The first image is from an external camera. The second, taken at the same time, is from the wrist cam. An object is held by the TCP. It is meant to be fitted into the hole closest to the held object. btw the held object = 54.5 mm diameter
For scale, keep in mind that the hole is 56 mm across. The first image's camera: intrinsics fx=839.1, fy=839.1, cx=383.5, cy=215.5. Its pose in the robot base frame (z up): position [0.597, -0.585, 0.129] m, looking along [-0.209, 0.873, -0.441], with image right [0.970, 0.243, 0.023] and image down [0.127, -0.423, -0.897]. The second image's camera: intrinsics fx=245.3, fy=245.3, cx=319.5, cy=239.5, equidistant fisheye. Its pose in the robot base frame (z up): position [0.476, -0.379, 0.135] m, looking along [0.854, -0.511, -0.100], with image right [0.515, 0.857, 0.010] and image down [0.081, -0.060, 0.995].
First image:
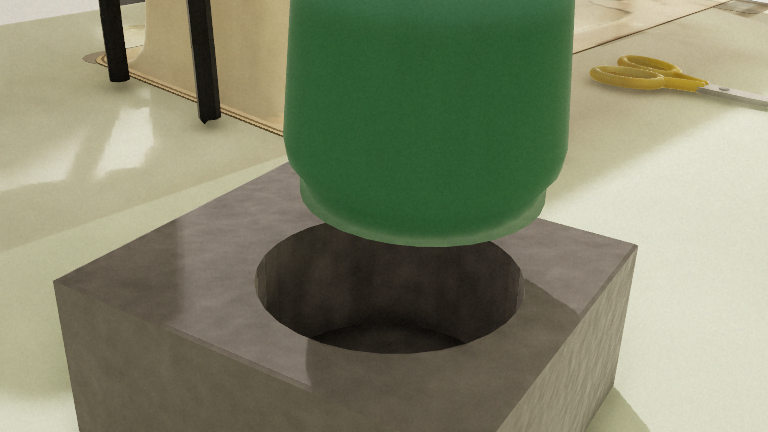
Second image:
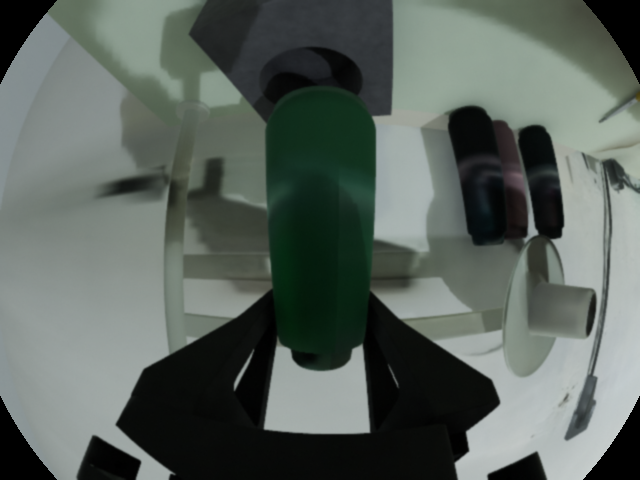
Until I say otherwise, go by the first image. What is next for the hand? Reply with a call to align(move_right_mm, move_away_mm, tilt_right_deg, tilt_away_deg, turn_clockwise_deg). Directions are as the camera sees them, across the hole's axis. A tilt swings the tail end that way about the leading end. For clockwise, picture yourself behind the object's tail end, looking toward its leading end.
align(-5.9, -1.5, 0, 1, 0)
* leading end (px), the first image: (422, 188)
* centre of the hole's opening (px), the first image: (389, 274)
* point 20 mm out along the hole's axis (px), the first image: (392, 187)
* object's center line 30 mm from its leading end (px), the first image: (429, 40)
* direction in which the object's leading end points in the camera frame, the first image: [-0.03, 0.89, 0.45]
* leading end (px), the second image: (320, 115)
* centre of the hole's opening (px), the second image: (310, 84)
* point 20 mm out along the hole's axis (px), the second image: (310, 112)
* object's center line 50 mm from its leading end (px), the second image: (321, 208)
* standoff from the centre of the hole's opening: 19.5 mm
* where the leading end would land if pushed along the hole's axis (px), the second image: (320, 88)
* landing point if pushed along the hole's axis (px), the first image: (418, 272)

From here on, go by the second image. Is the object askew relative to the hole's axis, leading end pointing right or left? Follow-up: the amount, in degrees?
0°

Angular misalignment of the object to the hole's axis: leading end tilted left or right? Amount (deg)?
0°
